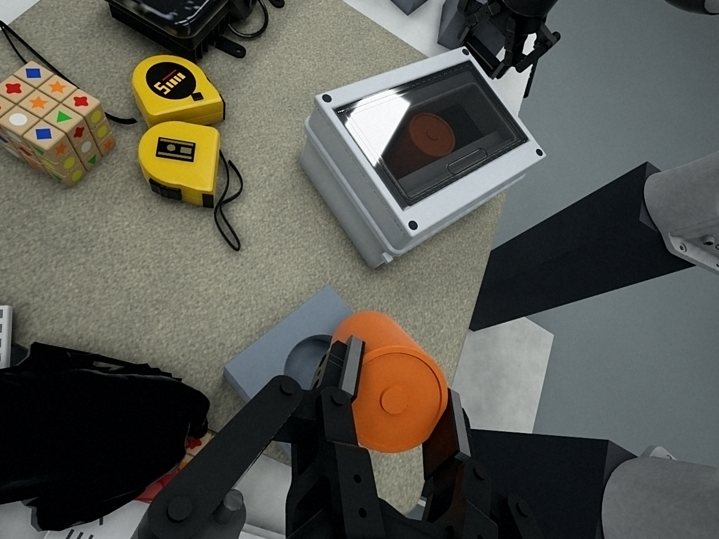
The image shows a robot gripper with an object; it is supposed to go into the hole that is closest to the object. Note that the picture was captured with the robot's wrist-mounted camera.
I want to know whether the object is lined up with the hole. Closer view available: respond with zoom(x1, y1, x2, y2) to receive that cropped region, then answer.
zoom(210, 220, 470, 480)
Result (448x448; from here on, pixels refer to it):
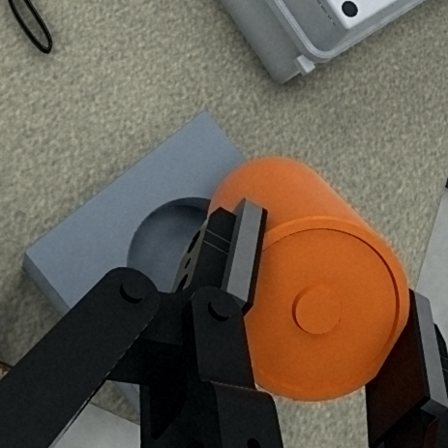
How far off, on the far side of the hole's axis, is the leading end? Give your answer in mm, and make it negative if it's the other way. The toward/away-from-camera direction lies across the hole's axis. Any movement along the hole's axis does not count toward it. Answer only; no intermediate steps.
24.6
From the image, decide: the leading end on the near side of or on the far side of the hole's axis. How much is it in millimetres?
24.6 mm to the far side
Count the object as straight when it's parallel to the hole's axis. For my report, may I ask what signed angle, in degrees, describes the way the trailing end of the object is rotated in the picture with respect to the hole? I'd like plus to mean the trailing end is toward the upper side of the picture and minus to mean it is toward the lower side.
-18°
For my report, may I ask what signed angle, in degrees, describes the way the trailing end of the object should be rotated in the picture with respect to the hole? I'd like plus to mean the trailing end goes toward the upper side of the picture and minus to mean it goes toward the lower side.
+18°
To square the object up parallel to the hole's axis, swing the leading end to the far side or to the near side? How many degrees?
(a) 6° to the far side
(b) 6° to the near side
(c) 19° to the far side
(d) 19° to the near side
d
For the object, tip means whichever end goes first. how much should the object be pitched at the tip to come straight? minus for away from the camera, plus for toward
+19°
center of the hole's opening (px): [193, 263]
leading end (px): [272, 221]
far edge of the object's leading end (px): [335, 205]
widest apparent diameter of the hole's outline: 136 px
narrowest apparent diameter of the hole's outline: 129 px
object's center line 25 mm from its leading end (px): [283, 242]
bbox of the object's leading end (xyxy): [206, 156, 336, 285]
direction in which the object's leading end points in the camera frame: [-0.12, -0.08, 0.99]
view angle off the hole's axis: 14°
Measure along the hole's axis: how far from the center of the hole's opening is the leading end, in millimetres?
Hard to tell from nearly end-on: probably 28 to 57 mm. A side view would settle it.
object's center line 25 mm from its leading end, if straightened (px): [297, 211]
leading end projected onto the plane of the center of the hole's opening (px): [245, 232]
